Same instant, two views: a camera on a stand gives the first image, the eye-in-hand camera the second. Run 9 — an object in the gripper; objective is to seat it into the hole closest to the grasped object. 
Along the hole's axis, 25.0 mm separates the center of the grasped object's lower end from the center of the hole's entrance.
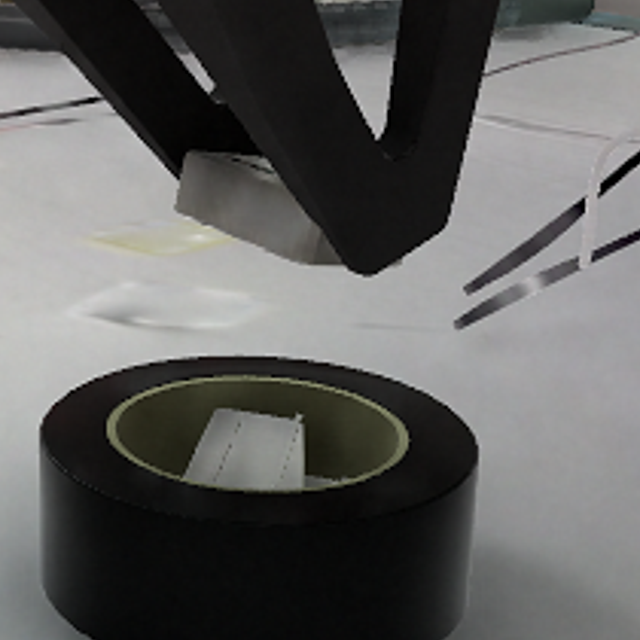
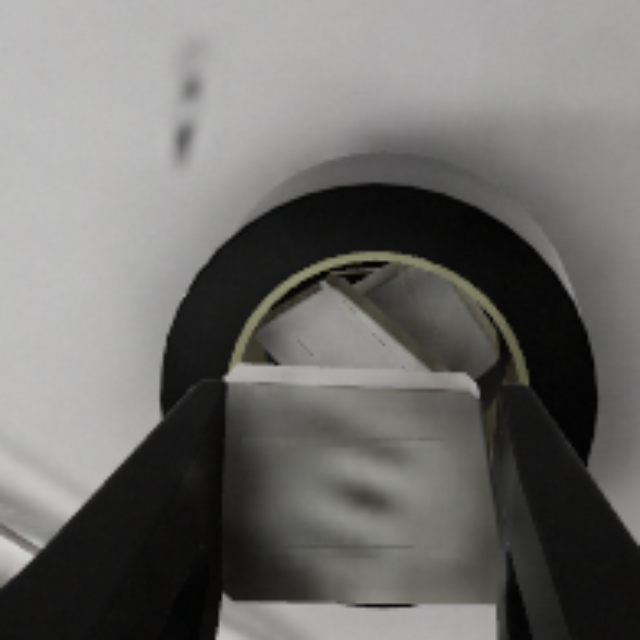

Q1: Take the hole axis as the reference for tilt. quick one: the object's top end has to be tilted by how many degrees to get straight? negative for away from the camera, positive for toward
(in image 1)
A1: +6°
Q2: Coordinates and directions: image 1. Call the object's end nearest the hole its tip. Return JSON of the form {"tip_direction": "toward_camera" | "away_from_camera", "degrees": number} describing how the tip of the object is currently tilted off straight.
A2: {"tip_direction": "toward_camera", "degrees": 6}
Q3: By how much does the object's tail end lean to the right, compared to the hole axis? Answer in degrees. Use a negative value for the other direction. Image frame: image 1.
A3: 10
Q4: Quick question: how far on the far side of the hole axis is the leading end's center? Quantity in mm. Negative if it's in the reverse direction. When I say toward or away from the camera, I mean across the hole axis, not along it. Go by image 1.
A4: 2.6
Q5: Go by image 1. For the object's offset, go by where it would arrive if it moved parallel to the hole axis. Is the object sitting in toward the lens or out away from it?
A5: out
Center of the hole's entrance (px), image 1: (256, 428)
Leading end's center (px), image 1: (290, 241)
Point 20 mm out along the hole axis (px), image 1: (260, 283)
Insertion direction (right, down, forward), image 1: [0.00, 0.97, 0.26]
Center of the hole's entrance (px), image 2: (377, 401)
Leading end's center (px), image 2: (365, 466)
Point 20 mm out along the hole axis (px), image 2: (364, 482)
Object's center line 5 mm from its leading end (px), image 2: (362, 481)
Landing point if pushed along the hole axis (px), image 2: (380, 367)
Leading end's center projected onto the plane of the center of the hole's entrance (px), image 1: (284, 422)
